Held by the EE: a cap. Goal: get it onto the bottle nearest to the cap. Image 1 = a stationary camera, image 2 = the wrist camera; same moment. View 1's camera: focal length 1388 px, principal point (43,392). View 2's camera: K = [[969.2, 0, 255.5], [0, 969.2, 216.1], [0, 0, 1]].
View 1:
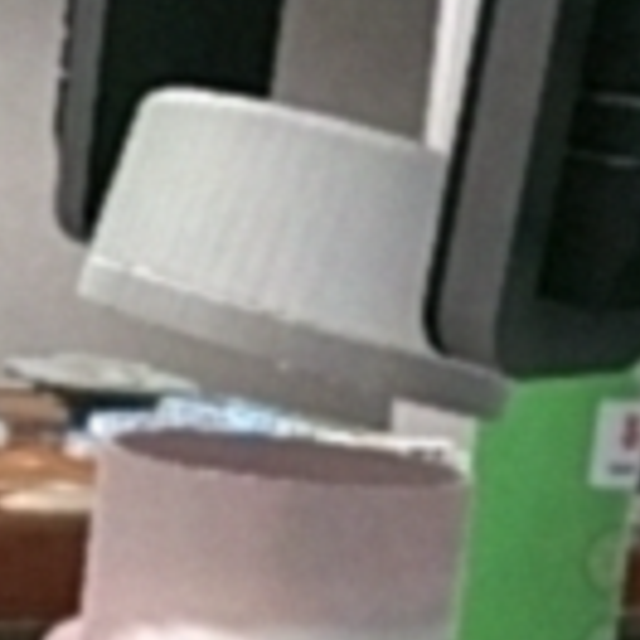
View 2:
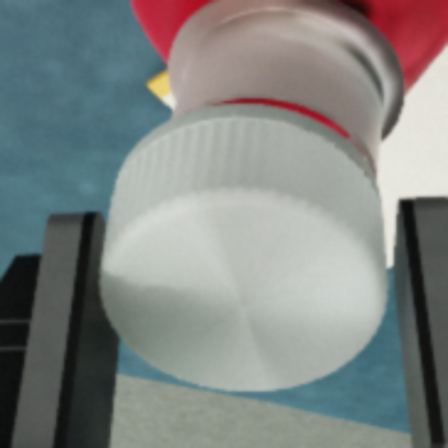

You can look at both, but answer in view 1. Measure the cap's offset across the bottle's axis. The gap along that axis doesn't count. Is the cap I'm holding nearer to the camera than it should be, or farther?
It's farther than it should be.
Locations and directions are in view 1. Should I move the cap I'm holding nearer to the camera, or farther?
I should move it nearer.
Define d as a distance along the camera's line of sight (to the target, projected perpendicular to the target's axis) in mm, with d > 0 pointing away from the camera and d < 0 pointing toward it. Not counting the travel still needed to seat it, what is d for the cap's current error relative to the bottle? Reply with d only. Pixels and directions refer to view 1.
2
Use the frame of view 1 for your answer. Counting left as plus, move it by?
-1 mm
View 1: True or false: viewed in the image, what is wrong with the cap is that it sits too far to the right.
False
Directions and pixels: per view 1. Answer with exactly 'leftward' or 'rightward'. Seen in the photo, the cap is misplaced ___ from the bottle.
leftward
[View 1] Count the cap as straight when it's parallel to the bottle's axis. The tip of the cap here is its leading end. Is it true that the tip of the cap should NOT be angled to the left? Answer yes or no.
yes
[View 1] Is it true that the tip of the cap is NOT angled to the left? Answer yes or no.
no
